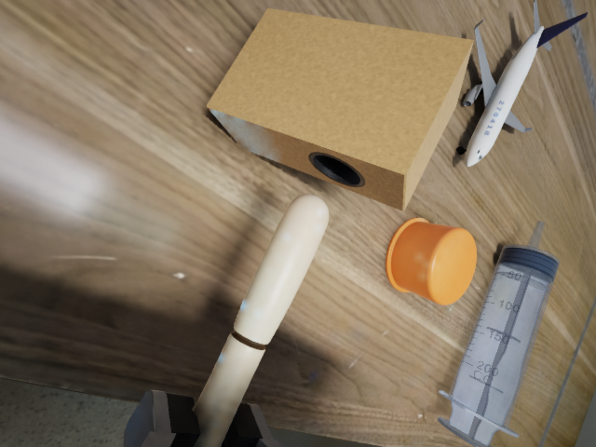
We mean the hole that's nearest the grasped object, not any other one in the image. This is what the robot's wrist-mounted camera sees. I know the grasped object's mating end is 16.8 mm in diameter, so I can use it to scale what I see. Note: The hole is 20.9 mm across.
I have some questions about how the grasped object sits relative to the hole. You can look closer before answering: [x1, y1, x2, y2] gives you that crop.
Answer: [140, 80, 470, 410]
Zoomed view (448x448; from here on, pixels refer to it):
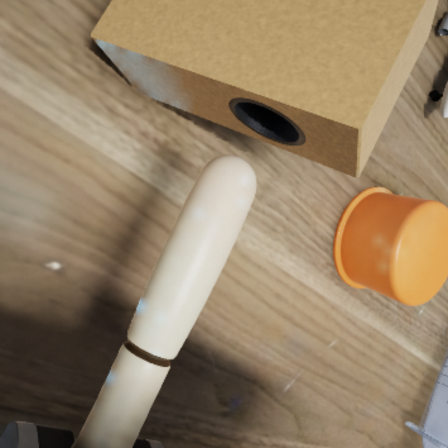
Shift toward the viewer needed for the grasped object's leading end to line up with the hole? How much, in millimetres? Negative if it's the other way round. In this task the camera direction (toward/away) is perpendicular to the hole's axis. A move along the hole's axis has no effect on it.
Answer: -5.5
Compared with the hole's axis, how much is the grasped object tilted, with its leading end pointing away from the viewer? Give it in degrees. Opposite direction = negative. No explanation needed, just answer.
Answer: 0
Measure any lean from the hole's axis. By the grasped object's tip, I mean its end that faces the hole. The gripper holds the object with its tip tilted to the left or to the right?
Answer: The tip is tilted to the left.
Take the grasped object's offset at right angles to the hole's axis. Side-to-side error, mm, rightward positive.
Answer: -1.9 mm
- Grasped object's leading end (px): (239, 158)
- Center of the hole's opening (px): (266, 123)
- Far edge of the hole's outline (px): (260, 132)
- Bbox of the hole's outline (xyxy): [234, 102, 299, 142]
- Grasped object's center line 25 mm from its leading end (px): (200, 241)
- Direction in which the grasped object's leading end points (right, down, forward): [0.43, -0.89, 0.14]
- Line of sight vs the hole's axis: 70 deg
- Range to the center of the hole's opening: 12.7 cm
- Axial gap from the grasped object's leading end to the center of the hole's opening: 14.5 mm
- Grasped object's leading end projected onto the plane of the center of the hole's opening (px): (263, 114)
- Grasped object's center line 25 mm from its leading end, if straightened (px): (195, 239)
